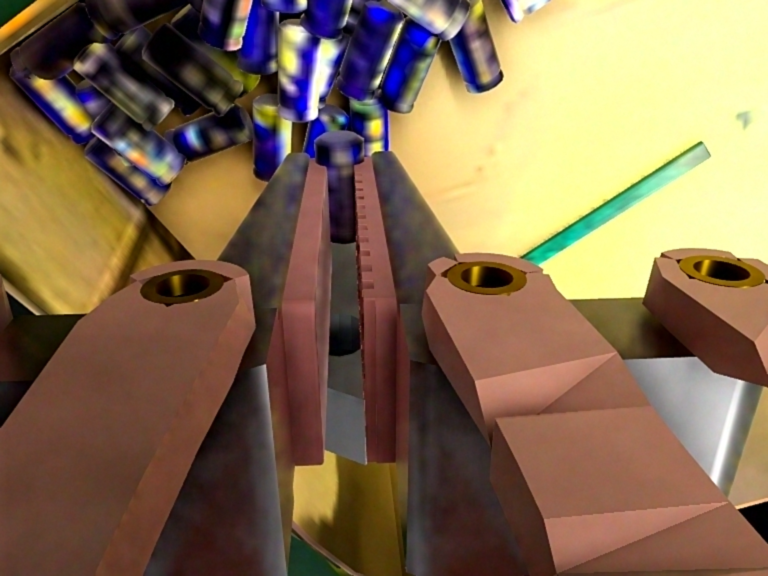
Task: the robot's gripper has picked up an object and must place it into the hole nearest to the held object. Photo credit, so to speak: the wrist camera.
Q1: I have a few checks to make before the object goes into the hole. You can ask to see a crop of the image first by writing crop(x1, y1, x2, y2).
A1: crop(220, 130, 550, 460)
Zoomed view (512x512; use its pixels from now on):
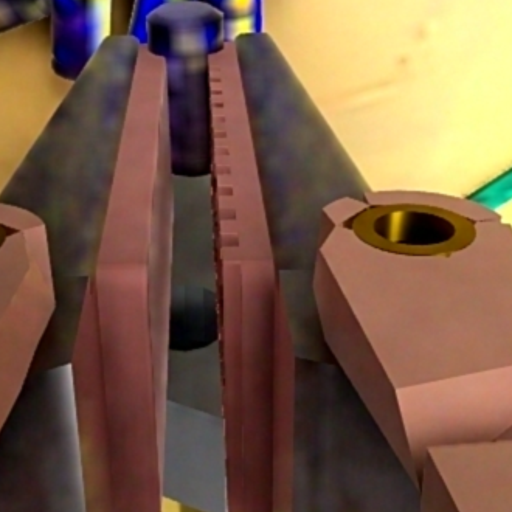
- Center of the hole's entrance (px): (184, 316)
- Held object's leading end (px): (192, 164)
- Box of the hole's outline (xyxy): [138, 285, 229, 350]
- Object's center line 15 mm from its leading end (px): (185, 40)
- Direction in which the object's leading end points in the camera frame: [0.01, 0.85, 0.53]
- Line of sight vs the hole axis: 44 degrees
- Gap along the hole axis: 24.0 mm
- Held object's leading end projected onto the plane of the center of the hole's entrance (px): (198, 307)

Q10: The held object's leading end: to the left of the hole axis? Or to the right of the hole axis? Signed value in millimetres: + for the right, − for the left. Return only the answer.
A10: 1.9

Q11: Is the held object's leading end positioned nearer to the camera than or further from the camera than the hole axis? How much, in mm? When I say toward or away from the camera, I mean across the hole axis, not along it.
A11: Further, 1.6 mm

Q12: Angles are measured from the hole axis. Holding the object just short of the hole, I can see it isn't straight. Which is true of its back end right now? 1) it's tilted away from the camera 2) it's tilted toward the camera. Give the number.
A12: 1

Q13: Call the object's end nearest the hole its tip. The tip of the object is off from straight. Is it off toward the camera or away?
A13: toward
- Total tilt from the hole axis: 10 degrees
